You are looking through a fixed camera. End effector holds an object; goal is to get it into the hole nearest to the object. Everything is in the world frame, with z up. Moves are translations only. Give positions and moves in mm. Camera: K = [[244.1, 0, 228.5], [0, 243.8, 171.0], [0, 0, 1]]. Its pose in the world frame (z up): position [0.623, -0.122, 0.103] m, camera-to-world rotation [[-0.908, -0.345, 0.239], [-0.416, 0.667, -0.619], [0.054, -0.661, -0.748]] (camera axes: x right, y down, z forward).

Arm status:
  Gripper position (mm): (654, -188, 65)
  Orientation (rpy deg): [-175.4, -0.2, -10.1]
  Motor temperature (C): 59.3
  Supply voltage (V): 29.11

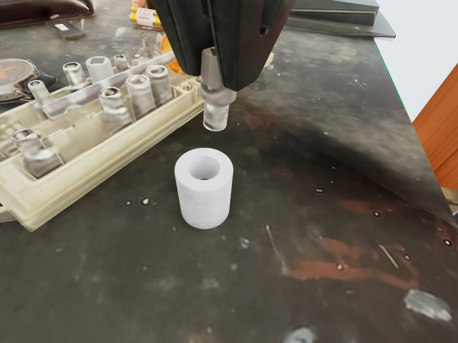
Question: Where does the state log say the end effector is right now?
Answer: (654, -188, 65)
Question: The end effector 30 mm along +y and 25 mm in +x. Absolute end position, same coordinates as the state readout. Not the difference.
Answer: (679, -158, 65)
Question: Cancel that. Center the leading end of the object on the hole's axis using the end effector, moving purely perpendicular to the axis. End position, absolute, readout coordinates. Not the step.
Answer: (656, -182, 65)
